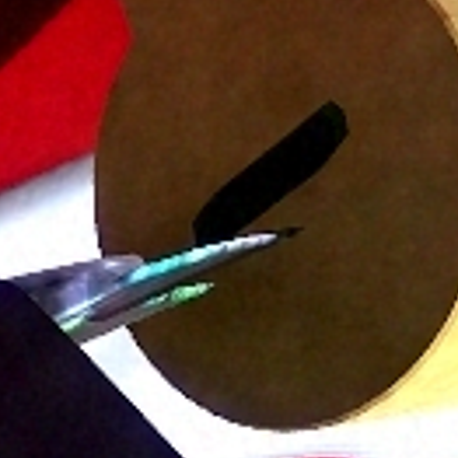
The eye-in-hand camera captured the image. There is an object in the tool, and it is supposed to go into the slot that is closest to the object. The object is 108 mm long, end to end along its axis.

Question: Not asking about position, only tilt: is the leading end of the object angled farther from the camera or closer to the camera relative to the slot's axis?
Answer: Farther
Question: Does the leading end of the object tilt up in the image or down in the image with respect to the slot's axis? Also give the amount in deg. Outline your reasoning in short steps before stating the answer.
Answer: Leading end at (263, 253)
30 mm back along its center line: (86, 314)
If it were straight, that would be at (65, 251)
The difference has a component of 62.0 px down in the image
At about 10.66 px/mm, that's 62.0 / 10.66 = 5.8 mm
Its tail end leans asin(5.8 / 30) = 11° that way, so its leading end points up in the image
So: Up, 11°
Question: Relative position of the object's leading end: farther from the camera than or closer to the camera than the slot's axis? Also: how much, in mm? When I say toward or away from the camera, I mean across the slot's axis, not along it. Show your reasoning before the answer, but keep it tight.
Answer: Leading end at (263, 253), slot at (267, 180)
Gap along the axis ≈ 5.8 mm
Pushed straight in, it lands at (296, 254)
Its miss has a component of 32.1 px closer to the camera
Scale that way ≈ 7.08 px/mm
Offset = 32.1 / 7.08 = 4.5 mm
So: Closer, 4.5 mm
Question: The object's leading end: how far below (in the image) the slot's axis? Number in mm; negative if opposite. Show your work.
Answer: Leading end at (263, 253), slot at (267, 180)
Gap along the axis ≈ 5.8 mm
Pushed straight in, it lands at (296, 254)
Its miss has a component of 72.3 px down in the image
Scale that way ≈ 8.89 px/mm
Offset = 72.3 / 8.89 = 8.1 mm
So: 8.1
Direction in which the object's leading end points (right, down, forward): [0.62, -0.17, 0.76]
